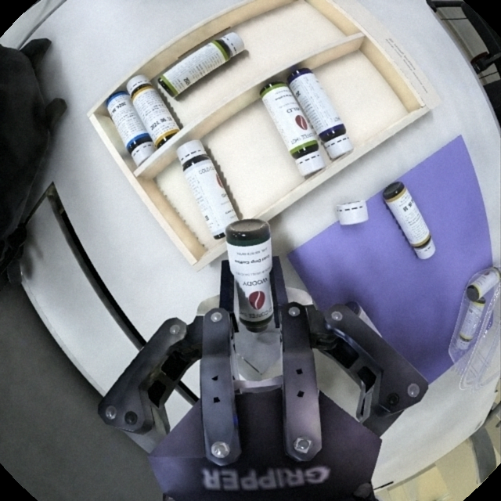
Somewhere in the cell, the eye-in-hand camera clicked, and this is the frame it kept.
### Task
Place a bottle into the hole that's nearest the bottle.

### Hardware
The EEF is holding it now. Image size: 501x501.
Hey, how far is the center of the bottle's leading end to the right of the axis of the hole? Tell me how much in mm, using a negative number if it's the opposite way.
-7.9

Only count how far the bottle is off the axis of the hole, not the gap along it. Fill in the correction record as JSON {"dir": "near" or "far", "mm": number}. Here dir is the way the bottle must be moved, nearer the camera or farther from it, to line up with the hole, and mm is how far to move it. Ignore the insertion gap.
{"dir": "far", "mm": 5.0}

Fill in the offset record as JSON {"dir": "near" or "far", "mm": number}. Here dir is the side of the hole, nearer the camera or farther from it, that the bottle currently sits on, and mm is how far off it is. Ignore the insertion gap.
{"dir": "near", "mm": 5.0}

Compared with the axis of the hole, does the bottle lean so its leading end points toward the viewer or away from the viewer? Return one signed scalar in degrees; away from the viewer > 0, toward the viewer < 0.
-3

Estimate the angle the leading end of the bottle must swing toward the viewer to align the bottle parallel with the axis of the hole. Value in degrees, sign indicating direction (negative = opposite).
-3
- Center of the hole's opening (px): (268, 330)
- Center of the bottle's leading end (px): (256, 324)
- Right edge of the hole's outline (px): (285, 328)
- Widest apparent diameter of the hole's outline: 34 px
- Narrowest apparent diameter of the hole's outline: 25 px
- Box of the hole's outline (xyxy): [251, 317, 285, 343]
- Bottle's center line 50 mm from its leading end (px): (250, 258)
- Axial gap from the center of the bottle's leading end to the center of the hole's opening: 13.2 mm
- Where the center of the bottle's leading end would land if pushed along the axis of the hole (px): (258, 336)
